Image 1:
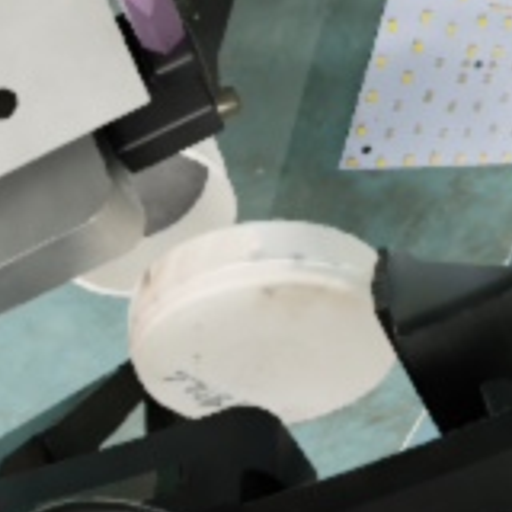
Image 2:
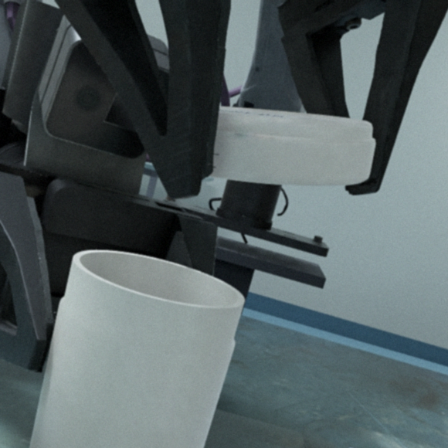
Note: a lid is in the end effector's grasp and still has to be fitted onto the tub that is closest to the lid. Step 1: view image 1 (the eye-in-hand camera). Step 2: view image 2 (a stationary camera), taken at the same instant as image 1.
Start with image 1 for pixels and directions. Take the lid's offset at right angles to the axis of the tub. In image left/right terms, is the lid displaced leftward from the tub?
No
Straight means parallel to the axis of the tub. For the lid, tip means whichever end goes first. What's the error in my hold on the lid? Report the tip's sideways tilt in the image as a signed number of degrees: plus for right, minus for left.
13°
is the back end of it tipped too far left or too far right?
left
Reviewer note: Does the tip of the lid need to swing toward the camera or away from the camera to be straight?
The tip needs to swing 3° away from the camera.
